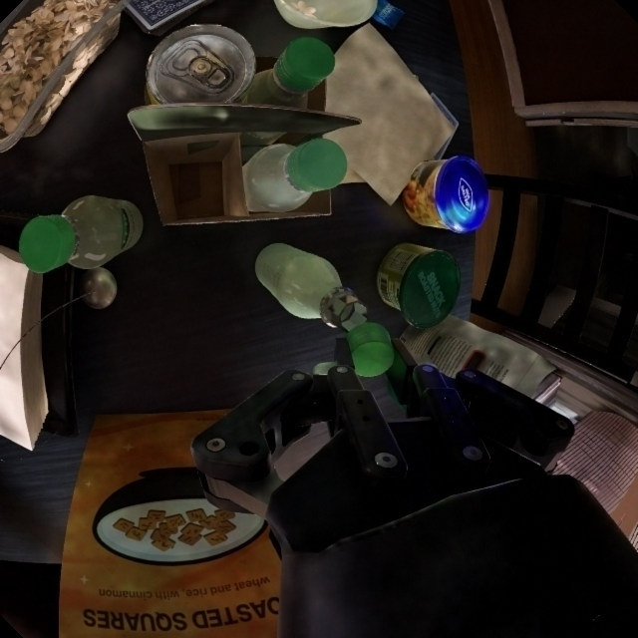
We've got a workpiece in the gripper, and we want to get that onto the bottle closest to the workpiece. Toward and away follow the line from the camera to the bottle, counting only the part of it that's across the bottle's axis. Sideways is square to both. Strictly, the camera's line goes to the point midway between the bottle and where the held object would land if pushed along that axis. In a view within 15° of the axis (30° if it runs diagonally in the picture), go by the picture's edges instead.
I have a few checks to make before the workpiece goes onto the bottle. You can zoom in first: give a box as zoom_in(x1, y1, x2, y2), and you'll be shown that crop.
zoom_in(310, 290, 420, 400)
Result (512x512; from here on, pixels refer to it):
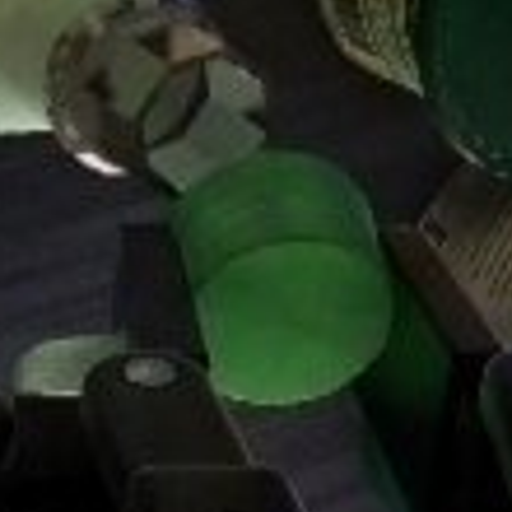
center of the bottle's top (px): (206, 128)
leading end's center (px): (264, 232)
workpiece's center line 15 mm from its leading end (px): (284, 309)
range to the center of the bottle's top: 16.8 cm
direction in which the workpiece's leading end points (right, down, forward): [-0.03, -0.53, 0.85]
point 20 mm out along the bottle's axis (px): (296, 189)
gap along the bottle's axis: 5.3 mm
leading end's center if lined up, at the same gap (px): (228, 143)
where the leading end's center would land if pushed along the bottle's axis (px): (242, 215)
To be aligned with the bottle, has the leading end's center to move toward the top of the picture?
yes
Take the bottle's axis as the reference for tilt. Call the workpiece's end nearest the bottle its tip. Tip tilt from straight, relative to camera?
10° away from the camera.
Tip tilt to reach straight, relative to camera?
10° toward the camera.
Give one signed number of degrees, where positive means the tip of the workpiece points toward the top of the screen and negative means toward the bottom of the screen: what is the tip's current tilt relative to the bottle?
21
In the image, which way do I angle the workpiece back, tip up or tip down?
Tip down
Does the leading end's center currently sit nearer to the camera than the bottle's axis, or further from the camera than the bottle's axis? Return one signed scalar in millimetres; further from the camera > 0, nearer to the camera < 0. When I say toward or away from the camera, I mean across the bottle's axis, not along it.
+12.5
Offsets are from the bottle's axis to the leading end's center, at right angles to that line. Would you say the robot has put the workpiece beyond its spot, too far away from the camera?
Yes
